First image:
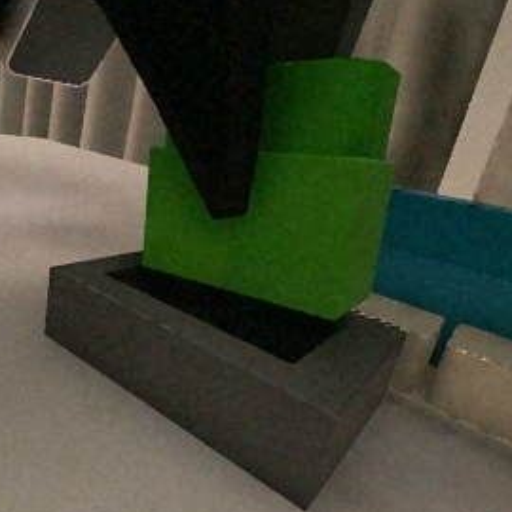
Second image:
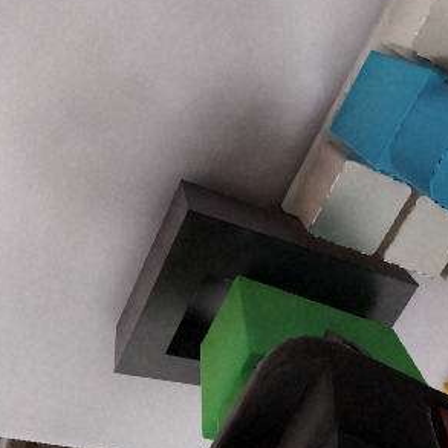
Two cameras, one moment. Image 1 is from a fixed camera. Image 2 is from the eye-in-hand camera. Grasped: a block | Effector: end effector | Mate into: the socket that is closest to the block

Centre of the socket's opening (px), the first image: [215, 299]
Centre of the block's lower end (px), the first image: [248, 280]
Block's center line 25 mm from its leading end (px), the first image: [259, 197]
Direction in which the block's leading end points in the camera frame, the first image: [-0.07, 0.97, 0.24]
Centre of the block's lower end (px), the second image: [301, 337]
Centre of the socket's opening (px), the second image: [272, 334]
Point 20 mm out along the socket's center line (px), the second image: [287, 374]
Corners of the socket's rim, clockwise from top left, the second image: [204, 272], [367, 316], [325, 382], [164, 354]
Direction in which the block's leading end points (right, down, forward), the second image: [-0.21, -0.40, 0.89]
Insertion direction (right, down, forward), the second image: [-0.31, -0.44, 0.84]
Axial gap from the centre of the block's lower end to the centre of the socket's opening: 0.75 cm
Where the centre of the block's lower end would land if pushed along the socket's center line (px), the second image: [294, 324]
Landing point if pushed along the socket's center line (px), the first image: [243, 303]

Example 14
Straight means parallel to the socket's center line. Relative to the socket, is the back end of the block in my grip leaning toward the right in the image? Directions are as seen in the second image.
No

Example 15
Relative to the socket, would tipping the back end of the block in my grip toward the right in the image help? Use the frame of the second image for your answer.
Yes

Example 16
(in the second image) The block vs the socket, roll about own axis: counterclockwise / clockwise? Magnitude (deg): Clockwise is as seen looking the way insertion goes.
Clockwise, 1°

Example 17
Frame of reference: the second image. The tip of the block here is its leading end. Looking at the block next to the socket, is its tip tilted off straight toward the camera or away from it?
Its tip is tilted off away from the camera.

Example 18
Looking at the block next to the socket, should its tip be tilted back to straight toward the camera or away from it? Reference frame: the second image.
Its tip should be tilted back toward the camera.

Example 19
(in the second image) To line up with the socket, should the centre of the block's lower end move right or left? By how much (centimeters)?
Left, 0.87 cm

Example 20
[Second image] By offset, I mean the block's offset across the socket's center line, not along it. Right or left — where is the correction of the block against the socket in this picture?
Left

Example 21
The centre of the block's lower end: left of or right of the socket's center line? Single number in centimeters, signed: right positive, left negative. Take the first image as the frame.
+0.83

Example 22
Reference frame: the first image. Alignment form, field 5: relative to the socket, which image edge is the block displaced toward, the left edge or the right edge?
Right edge
